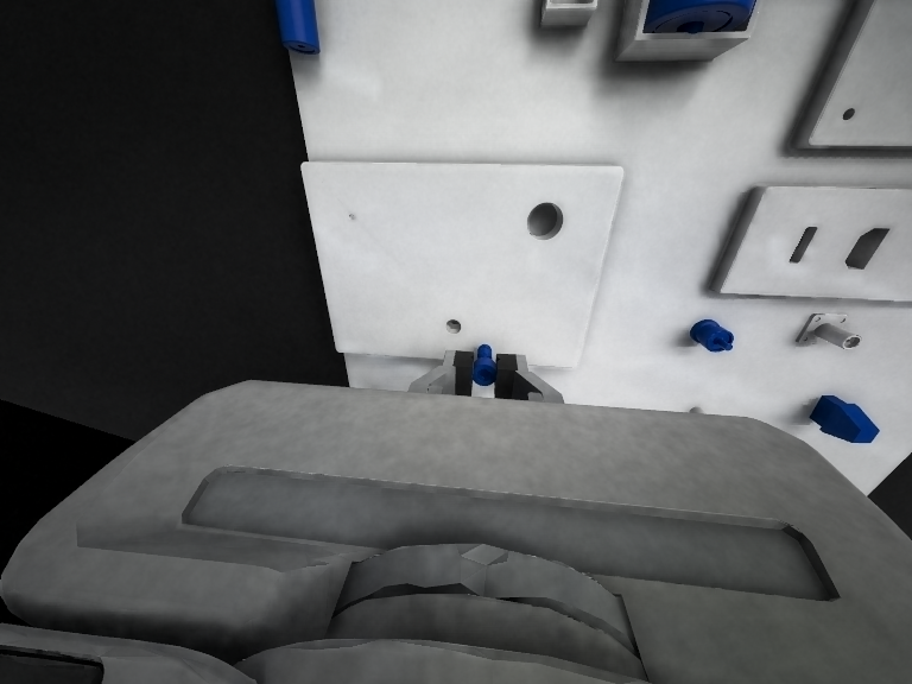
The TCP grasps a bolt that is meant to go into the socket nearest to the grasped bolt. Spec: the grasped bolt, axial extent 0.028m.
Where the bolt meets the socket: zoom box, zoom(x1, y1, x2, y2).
zoom(400, 260, 530, 390)
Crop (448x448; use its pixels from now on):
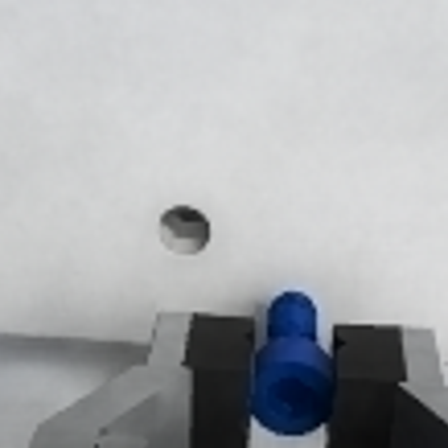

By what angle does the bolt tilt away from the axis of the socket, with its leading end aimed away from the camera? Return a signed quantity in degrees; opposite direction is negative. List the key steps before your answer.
Leading end at x=292, y=313
20 mm back along its center line: x=291, y=371
If it were straight, that would be at x=290, y=377
The difference has a component of 6.2 px towards the camera
At about 5.64 px/mm, that's 6.2 / 5.64 = 1.1 mm
Its tail end leans asin(1.1 / 20) = 3° that way, so its leading end points away from the camera
So: 3

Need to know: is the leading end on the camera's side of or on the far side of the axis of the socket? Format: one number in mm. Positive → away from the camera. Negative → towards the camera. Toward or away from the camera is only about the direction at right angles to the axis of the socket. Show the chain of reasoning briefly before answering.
Leading end at x=292, y=313, socket at x=183, y=231
Gap along the axis ≈ 6.0 mm
Pushed straight in, it lands at x=293, y=296
Its miss has a component of 48.8 px away from the camera
Scale that way ≈ 5.23 px/mm
Offset = 48.8 / 5.23 = 9.3 mm
So: 9.3
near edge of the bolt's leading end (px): x=296, y=291
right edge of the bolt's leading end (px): x=317, y=316
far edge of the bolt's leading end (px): x=289, y=334
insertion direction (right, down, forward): [0.10, -0.46, 0.88]
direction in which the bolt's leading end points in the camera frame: [0.10, -0.41, 0.91]
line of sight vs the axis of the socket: 26 degrees
